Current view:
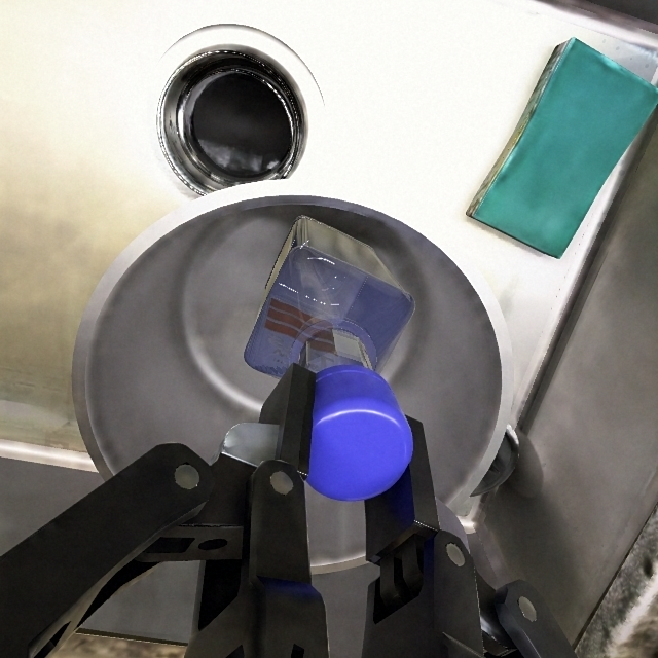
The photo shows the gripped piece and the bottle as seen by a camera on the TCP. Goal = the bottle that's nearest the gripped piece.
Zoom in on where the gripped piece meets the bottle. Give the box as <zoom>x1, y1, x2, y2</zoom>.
<zoom>250, 310, 440, 500</zoom>
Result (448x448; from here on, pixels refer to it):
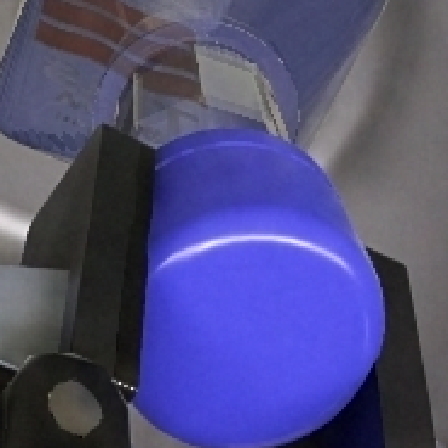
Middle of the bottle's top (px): (205, 182)
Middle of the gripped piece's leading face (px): (222, 242)
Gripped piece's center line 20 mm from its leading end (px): (248, 333)
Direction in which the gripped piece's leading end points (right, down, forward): [-0.11, -0.32, 0.94]
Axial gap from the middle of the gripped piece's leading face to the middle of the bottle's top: 11.8 mm
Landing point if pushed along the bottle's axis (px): (215, 199)
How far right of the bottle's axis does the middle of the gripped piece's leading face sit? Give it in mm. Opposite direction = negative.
1.0
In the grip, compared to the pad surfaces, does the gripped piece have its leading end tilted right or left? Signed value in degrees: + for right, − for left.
-1
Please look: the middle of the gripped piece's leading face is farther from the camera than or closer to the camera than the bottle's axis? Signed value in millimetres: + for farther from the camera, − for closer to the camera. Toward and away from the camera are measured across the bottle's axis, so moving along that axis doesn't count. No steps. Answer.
2.7
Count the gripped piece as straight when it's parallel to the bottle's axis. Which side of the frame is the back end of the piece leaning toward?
Right
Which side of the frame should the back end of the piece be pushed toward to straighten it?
Left
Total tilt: 4°
